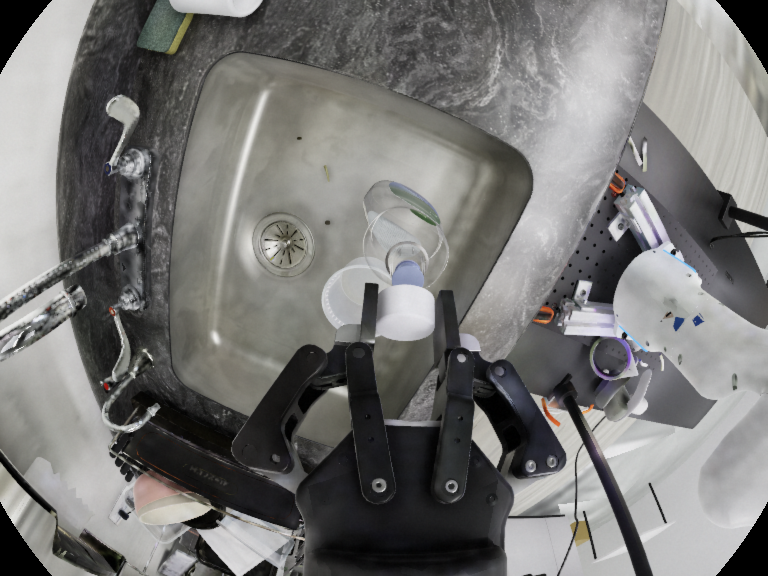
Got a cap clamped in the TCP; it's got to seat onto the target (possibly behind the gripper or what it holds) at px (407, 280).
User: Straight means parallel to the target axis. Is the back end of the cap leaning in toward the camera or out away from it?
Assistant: away

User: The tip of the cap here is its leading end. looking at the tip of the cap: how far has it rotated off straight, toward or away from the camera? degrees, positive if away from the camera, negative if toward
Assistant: -31°

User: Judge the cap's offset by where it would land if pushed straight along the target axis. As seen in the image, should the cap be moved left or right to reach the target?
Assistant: Right
